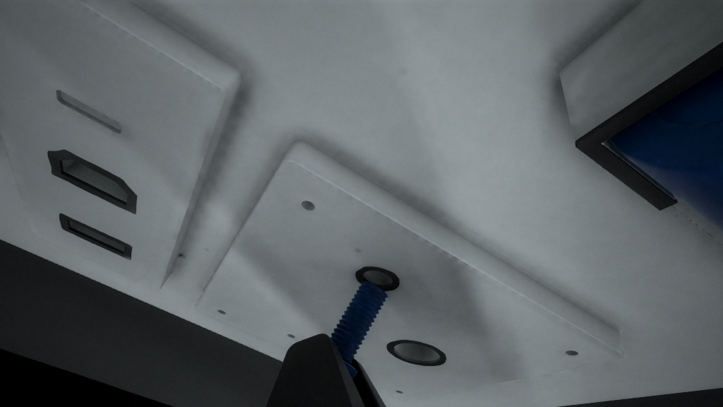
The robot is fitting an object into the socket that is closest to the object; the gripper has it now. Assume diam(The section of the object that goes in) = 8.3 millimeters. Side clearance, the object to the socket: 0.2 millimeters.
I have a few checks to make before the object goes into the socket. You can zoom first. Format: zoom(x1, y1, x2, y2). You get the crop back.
zoom(310, 260, 440, 390)
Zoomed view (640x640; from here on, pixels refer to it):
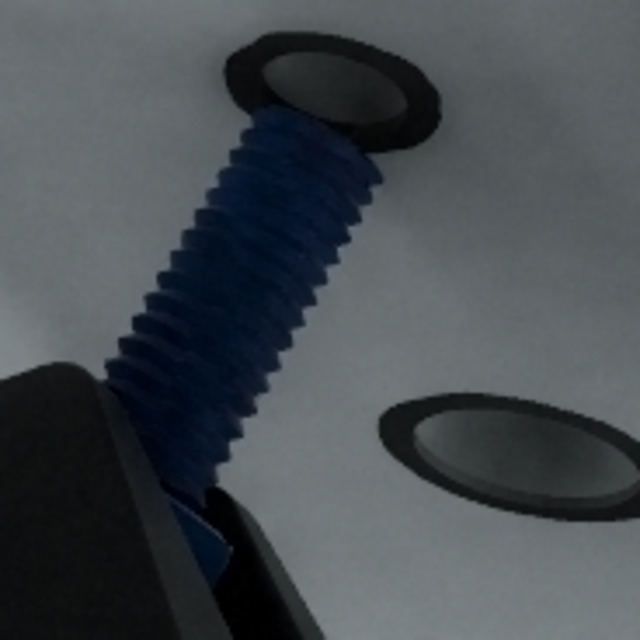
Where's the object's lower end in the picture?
(320, 143)
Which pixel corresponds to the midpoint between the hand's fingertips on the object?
(107, 458)
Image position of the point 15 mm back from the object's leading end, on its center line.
(179, 382)
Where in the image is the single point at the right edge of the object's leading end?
(385, 182)
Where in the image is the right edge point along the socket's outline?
(407, 115)
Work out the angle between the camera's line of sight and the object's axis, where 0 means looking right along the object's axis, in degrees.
75°
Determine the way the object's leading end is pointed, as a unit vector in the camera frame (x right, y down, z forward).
[0.51, -0.75, 0.42]
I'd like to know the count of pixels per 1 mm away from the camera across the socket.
8.8
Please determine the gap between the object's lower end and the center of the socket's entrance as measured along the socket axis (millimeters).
3.4 mm
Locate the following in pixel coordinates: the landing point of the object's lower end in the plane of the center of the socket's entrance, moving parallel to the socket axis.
(332, 91)
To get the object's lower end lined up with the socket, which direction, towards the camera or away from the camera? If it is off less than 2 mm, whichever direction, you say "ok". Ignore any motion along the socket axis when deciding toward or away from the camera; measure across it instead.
ok
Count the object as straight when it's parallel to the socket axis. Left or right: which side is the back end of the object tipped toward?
Left
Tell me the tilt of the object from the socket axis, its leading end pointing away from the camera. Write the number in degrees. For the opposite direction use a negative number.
-13
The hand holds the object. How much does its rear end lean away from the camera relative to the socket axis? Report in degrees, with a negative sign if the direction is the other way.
13
